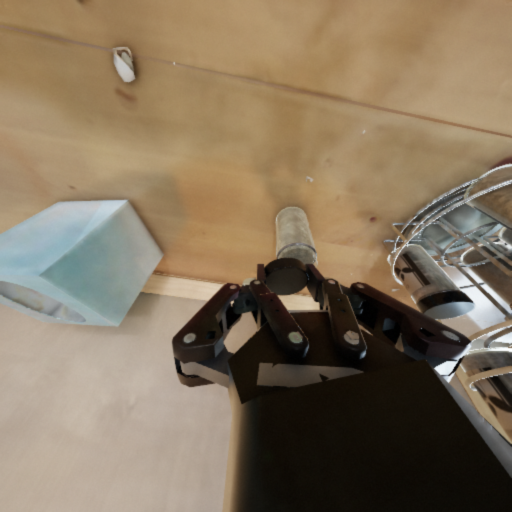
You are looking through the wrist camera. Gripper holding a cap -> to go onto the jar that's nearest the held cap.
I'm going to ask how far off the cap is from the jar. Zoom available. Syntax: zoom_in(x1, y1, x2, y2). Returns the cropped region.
zoom_in(230, 220, 330, 320)
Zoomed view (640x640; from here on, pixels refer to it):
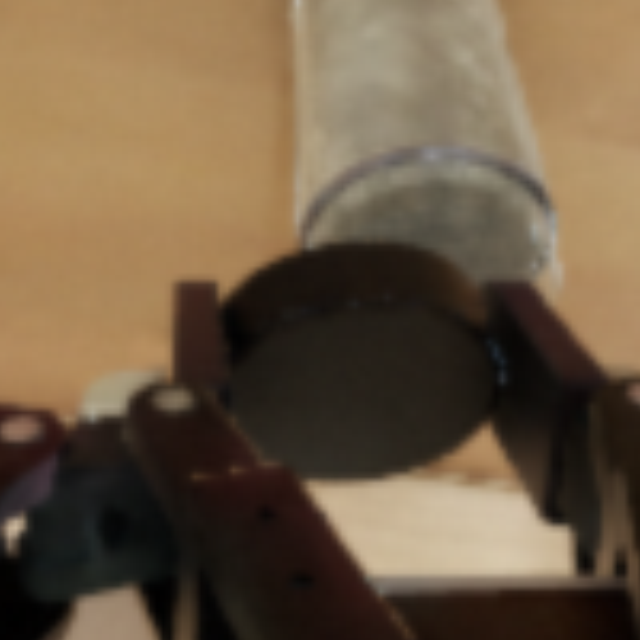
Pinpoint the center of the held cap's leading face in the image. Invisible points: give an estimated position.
(345, 340)
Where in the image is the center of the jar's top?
(432, 296)
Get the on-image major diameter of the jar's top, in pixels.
253 px
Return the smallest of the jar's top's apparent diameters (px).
161 px
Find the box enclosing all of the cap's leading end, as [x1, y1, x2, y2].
[205, 238, 487, 425]
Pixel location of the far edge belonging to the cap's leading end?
(357, 422)
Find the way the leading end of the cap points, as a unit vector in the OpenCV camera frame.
[-0.02, -0.68, 0.73]
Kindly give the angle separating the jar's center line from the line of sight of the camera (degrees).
49 deg
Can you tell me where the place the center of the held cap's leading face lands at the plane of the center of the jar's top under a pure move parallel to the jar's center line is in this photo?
(342, 298)
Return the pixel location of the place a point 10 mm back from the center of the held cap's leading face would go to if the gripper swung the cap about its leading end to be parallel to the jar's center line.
(348, 391)
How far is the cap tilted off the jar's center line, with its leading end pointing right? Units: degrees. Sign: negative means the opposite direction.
-6
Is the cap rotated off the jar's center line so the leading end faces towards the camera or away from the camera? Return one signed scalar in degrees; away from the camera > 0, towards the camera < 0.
+1
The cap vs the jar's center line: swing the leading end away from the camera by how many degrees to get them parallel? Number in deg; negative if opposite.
-1
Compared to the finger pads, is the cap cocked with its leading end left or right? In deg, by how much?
left, 1 deg
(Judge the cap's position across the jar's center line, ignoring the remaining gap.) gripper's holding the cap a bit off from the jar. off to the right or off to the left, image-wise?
to the left
